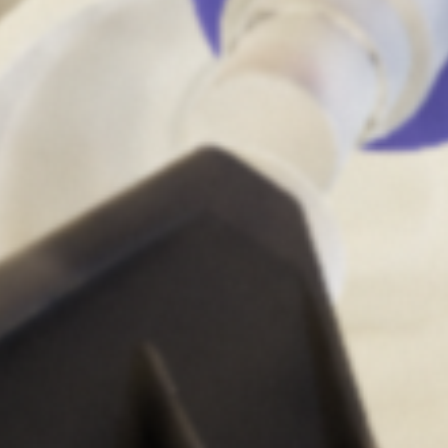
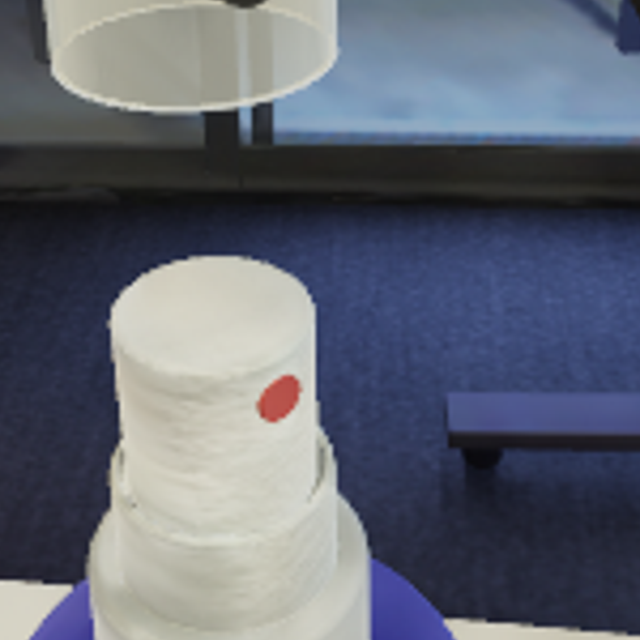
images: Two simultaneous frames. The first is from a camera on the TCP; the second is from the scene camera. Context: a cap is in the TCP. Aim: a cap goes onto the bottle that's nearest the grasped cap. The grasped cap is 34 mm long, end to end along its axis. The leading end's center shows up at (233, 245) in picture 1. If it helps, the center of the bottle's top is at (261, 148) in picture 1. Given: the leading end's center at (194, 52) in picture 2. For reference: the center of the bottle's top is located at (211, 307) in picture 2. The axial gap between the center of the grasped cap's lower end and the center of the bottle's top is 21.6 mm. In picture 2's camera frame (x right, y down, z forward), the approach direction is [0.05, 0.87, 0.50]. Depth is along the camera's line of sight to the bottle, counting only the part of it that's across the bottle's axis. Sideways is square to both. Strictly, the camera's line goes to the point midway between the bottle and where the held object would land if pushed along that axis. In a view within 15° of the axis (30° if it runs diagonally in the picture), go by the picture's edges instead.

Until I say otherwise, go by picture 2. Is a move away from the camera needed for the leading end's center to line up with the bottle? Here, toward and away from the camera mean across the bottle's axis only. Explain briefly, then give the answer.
Picture 2: leading end at (194, 52), bottle at (211, 307)
Picture 1: leading end at (233, 245), bottle at (261, 148)
Let g be the gap along the axis, d the offset away from picture 2's camera, and s the offset to the right in picture 2
s ≈ 0.1 mm
In picture 2 it looks 19.8 mm out along the axis: 0.83 g + 0.56 d = 19.8
In picture 1 it looks 9.3 mm out along the axis: 0.51 g - 0.52 d + 0.69 s = 9.3
Solving: g = 21.6 mm, d = 3.4 mm
=> no
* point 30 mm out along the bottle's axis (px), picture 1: (172, 287)
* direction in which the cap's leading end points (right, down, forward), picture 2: [0.04, 0.87, 0.50]
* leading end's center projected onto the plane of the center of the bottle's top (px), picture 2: (211, 284)
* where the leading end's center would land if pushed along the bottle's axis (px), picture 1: (292, 149)
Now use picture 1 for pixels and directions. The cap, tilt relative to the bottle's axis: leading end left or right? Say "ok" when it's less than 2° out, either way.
ok
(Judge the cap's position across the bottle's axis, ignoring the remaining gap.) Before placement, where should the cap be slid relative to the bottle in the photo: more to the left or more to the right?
It should be slid more to the left.
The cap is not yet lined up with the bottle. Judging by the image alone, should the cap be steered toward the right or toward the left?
Toward the left
